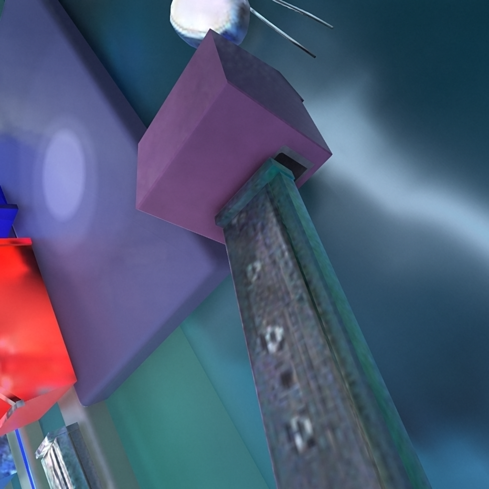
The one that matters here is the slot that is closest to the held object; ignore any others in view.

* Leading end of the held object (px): [251, 194]
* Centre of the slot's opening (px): [263, 193]
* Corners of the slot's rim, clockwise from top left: [280, 151], [307, 168], [249, 227], [223, 215]
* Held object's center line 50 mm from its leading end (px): [278, 281]
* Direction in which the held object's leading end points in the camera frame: [-0.19, -0.73, 0.66]
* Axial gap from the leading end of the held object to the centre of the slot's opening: 1.7 mm
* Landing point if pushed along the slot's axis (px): [250, 192]
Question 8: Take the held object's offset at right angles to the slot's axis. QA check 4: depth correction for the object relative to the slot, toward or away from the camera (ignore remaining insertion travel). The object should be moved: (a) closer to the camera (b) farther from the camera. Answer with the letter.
b
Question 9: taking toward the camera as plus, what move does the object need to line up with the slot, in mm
-3.0 mm
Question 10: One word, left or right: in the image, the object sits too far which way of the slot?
left
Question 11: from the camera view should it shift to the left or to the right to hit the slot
to the right
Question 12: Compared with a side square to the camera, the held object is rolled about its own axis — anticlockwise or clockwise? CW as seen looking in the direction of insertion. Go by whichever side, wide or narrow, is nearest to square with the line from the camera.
Anticlockwise
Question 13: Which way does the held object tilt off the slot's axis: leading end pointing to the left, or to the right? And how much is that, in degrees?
Left, 1°
